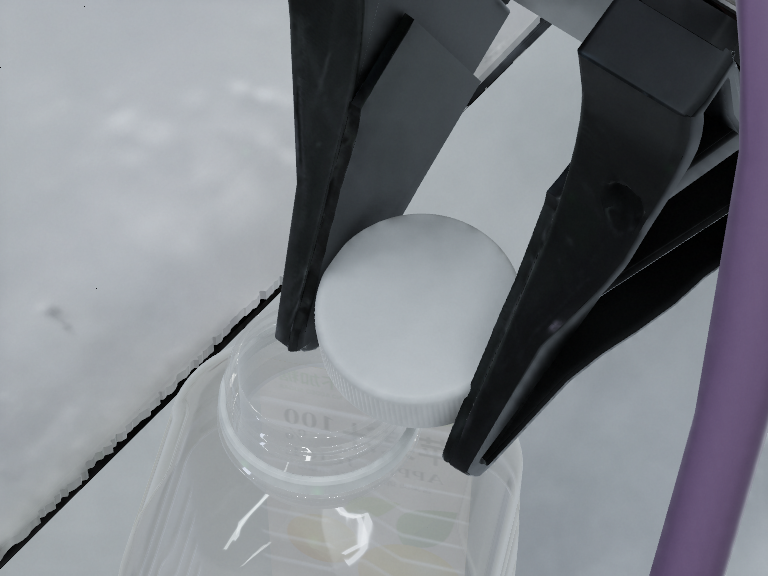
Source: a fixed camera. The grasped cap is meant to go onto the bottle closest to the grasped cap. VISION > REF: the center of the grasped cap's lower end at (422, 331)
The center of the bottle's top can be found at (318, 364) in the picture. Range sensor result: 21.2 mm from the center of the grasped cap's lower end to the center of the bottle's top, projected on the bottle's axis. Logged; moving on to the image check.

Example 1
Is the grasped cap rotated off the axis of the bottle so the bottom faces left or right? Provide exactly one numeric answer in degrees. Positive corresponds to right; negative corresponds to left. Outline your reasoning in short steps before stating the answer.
Bottom at (422, 331)
10 mm back along its center line: (419, 310)
If it were straight, that would be at (423, 300)
The difference has a component of 4.4 px left
At about 5.39 px/mm, that's 4.4 / 5.39 = 0.8 mm
Its tail end leans asin(0.8 / 10) = 5° that way, so its bottom points right
Answer: 5
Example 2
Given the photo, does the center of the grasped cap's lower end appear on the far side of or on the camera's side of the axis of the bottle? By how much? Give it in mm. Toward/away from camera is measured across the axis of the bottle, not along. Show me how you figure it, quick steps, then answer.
Bottom at (422, 331), bottle at (318, 364)
Gap along the axis ≈ 21.2 mm
Pushed straight on, it lands at (420, 394)
Its miss has a component of 30.9 px towards the camera
Scale that way ≈ 4.22 px/mm
Offset = 30.9 / 4.22 = 7.3 mm
Answer: 7.3 mm to the camera's side
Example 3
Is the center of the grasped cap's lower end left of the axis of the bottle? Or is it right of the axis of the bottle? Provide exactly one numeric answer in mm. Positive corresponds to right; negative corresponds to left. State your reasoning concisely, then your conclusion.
Bottom at (422, 331), bottle at (318, 364)
Gap along the axis ≈ 21.2 mm
Pushed straight on, it lands at (420, 394)
Its miss has a component of 102.4 px right
Scale that way ≈ 5.1 px/mm
Offset = 102.4 / 5.1 = 20.1 mm
Answer: 20.1
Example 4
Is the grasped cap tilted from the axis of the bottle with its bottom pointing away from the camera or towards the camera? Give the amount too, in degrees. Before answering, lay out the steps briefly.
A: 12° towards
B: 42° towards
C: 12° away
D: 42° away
Bottom at (422, 331)
10 mm back along its center line: (419, 310)
If it were straight, that would be at (423, 300)
The difference has a component of 9.0 px towards the camera
At about 4.36 px/mm, that's 9.0 / 4.36 = 2.1 mm
Its tail end leans asin(2.1 / 10) = 12° that way, so its bottom points away from the camera
Answer: C
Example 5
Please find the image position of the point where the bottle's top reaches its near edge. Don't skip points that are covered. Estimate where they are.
(317, 439)
